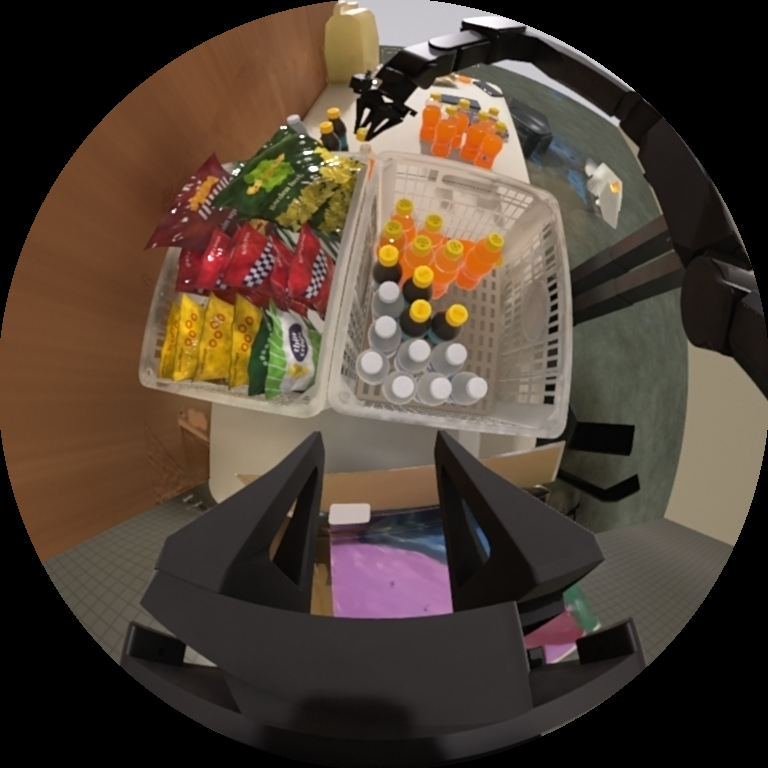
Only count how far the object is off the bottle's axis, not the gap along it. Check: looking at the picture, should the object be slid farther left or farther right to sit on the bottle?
Farther right
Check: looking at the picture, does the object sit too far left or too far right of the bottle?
Too far left
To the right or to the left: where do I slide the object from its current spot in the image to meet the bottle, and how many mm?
To the right, 3.6 mm
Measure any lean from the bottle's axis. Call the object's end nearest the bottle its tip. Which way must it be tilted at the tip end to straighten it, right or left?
right
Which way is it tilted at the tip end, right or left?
left
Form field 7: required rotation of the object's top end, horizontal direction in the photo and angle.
Left, 11.6°
